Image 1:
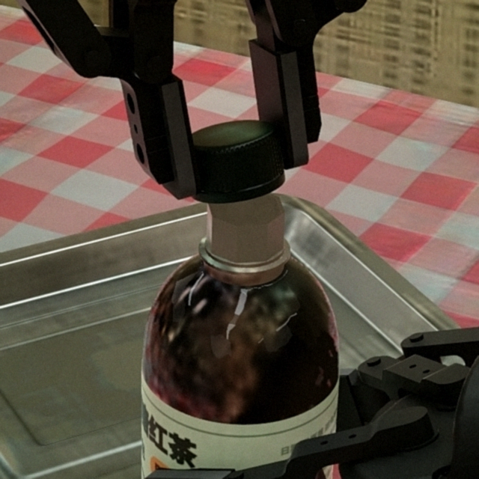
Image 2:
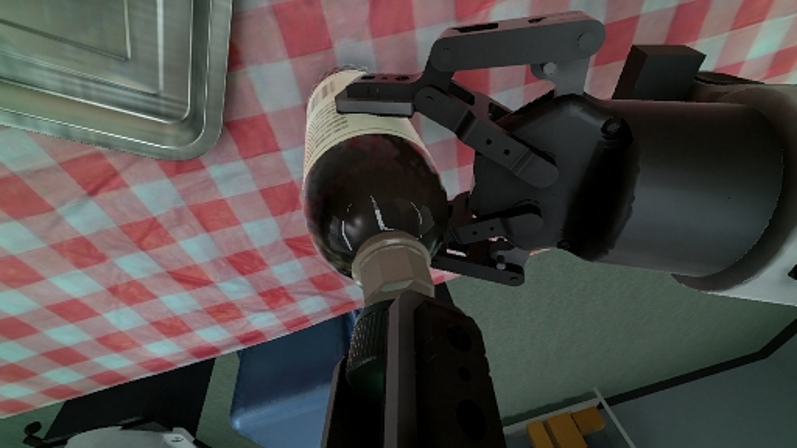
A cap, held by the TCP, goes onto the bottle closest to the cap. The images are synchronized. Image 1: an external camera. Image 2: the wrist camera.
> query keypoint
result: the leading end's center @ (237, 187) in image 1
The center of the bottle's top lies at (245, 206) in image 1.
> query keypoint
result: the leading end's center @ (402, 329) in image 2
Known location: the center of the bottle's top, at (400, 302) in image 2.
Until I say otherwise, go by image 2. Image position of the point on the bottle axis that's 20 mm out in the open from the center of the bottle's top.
(415, 360)
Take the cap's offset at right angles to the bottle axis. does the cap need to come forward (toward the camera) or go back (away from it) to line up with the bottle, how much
forward, 3.0 mm
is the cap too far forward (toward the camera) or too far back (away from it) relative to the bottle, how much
too far back, 3.0 mm
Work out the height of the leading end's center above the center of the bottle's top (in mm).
7.8 mm
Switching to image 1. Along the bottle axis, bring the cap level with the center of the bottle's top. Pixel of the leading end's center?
(237, 209)
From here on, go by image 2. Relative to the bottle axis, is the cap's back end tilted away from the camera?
no
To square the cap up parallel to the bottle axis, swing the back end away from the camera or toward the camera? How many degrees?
away, 4 deg
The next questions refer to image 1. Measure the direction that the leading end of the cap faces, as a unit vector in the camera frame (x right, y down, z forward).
[0.16, 0.93, 0.33]
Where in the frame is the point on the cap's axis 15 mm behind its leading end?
(229, 140)
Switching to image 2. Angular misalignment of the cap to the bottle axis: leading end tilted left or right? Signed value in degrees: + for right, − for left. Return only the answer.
15
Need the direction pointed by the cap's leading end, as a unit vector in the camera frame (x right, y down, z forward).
[0.07, -0.61, 0.79]
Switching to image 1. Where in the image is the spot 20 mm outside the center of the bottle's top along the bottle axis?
(247, 149)
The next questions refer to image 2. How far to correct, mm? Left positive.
-1.3 mm
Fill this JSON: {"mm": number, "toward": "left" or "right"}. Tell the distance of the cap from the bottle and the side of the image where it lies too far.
{"mm": 1.3, "toward": "left"}
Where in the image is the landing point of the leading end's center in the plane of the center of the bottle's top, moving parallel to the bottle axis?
(397, 308)
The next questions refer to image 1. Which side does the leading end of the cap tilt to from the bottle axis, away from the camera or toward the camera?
toward
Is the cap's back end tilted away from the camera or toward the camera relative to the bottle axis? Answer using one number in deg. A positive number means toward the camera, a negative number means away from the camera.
-11
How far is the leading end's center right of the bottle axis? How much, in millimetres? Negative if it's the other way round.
-2.6
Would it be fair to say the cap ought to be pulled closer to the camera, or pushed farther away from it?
pushed
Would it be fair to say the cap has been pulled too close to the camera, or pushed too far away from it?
pulled
